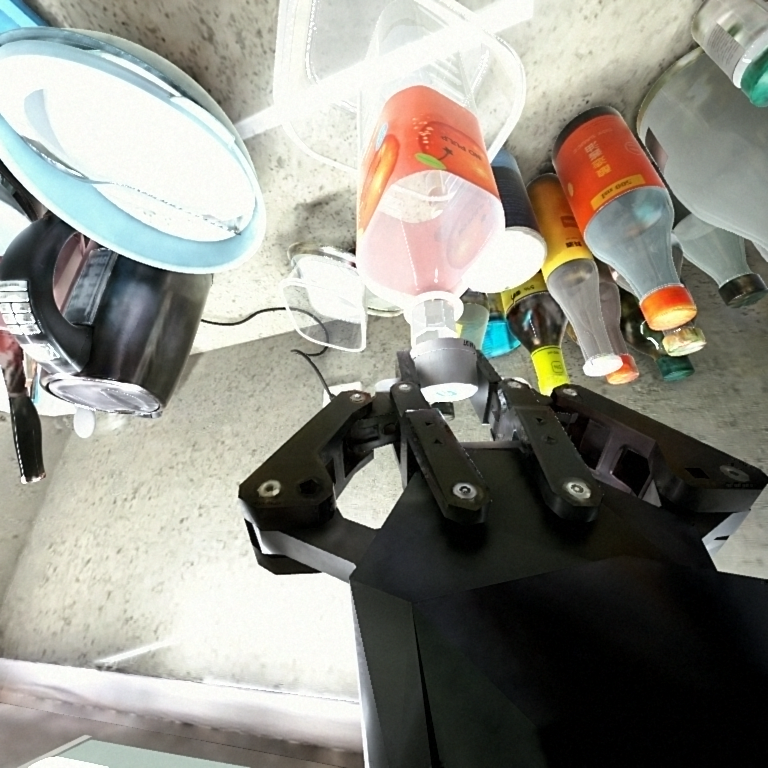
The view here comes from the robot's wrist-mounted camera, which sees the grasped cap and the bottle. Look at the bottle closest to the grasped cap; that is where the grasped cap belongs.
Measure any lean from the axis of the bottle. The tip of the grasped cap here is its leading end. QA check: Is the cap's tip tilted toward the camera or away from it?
The tip is tilted 8° toward the camera.
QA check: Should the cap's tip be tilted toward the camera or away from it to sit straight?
The tip should be tilted 8° away from the camera.
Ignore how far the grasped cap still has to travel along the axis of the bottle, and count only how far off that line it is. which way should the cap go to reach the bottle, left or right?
left
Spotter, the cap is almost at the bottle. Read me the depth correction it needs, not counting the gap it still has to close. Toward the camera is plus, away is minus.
-13.6 mm
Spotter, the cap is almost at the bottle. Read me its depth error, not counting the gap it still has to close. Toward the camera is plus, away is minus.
+13.6 mm
